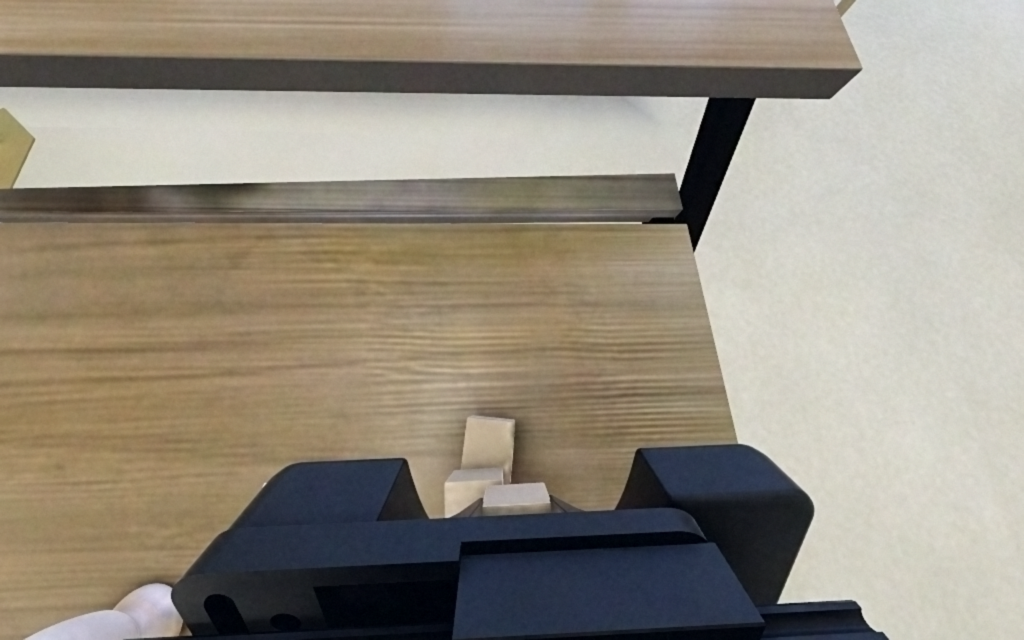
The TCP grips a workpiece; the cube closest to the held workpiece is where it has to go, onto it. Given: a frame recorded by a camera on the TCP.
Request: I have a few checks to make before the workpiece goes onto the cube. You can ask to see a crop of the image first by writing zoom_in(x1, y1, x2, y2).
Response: zoom_in(410, 390, 640, 620)
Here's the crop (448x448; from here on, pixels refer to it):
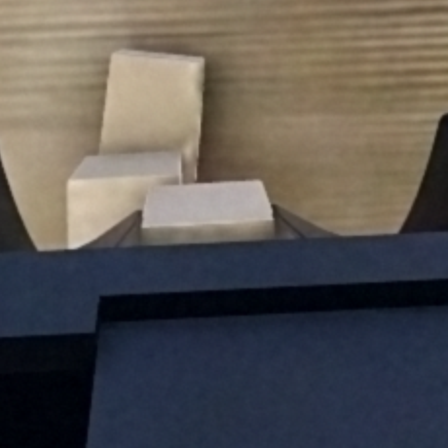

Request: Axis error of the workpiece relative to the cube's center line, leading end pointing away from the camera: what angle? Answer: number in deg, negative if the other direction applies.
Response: -1

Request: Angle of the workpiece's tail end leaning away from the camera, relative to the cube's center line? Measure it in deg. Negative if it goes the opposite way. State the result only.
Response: +1

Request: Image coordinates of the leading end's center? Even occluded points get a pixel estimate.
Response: (207, 246)

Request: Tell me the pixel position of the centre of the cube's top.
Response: (125, 240)

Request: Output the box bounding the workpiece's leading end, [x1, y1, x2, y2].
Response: [147, 179, 269, 317]

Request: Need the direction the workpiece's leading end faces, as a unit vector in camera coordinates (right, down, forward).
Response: [-0.02, 0.22, 0.98]

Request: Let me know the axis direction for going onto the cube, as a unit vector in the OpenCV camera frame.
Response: [-0.03, 0.24, 0.97]

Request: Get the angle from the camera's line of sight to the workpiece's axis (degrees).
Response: 19 deg

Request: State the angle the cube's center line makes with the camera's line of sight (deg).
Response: 18 deg

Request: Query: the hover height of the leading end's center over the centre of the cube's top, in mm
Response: 1.6 mm

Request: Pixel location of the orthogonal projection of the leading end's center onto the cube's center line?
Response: (124, 243)

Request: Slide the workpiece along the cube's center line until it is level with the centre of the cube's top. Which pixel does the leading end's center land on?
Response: (207, 244)

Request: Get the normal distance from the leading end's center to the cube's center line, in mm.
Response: 20.7 mm
